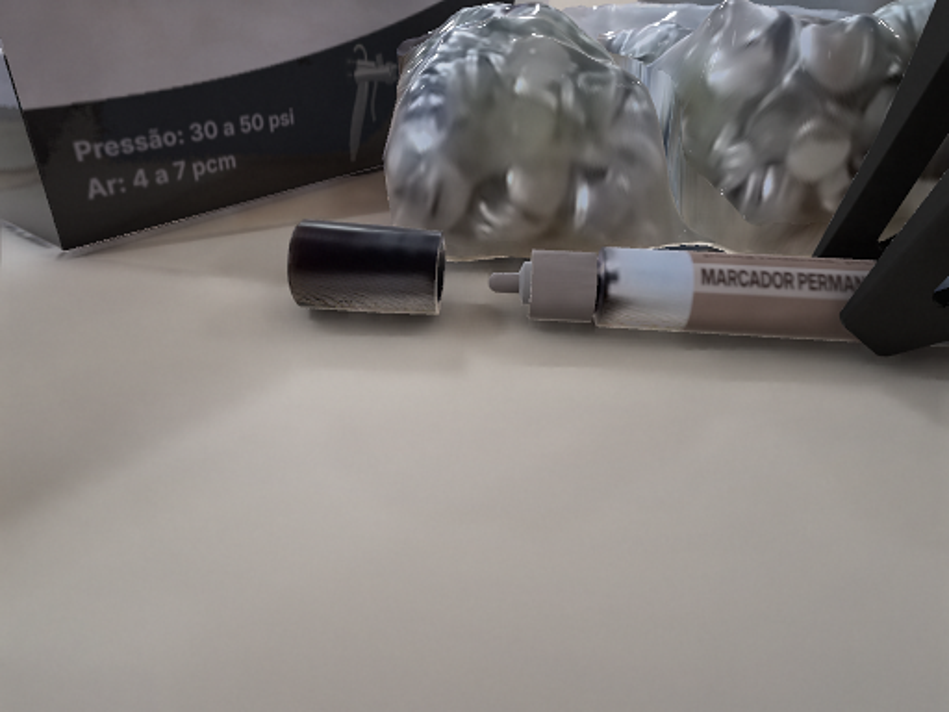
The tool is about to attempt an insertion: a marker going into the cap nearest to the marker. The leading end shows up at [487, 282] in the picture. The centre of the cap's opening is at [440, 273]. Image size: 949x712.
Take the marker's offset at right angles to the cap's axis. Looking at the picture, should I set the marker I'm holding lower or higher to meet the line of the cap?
higher
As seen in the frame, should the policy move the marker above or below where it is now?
Above
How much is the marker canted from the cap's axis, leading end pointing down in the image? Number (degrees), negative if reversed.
+1
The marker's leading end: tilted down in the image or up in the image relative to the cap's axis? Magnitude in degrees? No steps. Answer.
1 degree down
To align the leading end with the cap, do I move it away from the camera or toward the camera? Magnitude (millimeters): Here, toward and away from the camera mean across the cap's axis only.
Can't tell exactly from this view: probably between 16 mm toward and 0 mm. I'd look again from closer, or from another side.
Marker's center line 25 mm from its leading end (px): [598, 288]
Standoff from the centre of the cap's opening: 11 mm
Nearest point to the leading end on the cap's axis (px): [487, 277]
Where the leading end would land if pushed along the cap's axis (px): [441, 278]
